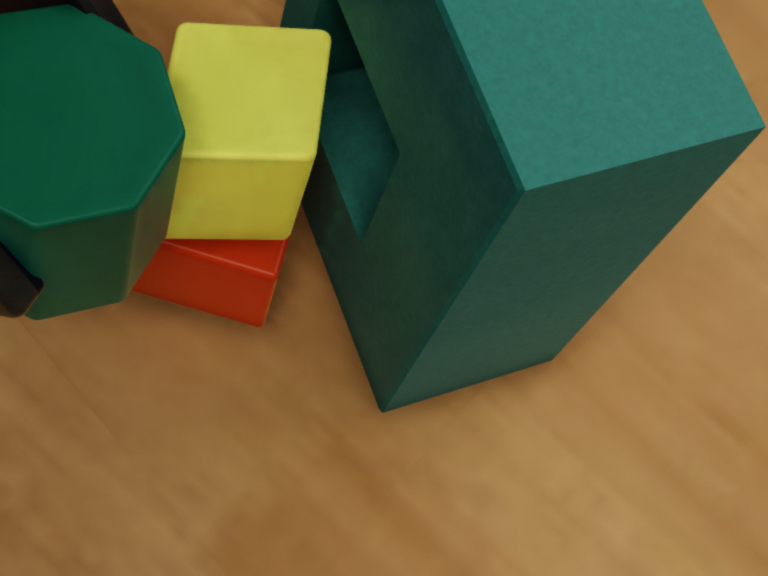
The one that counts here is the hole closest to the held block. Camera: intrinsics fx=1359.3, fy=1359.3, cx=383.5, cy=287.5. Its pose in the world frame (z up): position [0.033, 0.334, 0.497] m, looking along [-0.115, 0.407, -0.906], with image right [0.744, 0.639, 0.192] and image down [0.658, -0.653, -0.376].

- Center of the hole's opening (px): [344, 115]
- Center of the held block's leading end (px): [164, 147]
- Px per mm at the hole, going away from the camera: 1.6
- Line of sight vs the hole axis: 72 degrees
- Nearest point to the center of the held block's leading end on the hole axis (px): [147, 161]
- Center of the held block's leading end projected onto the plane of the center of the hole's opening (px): [377, 98]
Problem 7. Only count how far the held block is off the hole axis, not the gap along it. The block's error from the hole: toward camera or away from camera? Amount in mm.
Toward camera, 20.8 mm.
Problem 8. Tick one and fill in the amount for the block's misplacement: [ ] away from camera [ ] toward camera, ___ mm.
Toward camera, 20.8 mm
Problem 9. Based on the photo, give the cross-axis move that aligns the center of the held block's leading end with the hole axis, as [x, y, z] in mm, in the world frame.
[-6.7, 3.7, -19.4]
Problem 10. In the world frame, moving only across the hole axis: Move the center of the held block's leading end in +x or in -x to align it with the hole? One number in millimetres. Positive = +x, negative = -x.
-6.7
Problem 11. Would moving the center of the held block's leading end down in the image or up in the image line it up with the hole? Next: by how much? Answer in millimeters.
1.7 mm down
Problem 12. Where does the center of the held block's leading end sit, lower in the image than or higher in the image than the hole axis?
Higher
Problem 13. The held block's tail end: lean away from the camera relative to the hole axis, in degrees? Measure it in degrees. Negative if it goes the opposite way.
-1
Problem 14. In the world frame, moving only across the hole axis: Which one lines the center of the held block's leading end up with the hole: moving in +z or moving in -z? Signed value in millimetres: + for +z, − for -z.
-19.4
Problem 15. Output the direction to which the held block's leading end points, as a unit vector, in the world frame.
[0.51, 0.86, -0.03]
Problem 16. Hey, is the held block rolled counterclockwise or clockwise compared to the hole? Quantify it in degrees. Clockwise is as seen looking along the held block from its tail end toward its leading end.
0 degrees
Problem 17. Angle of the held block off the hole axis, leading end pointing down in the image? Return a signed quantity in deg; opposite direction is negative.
3
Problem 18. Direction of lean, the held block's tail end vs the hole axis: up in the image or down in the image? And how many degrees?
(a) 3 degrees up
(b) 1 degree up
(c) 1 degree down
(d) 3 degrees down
a
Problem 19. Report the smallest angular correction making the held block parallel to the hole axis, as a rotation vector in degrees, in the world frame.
[2, -1, 2]
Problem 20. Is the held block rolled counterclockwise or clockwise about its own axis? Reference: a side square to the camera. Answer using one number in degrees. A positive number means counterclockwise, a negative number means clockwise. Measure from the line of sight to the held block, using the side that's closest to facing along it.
27
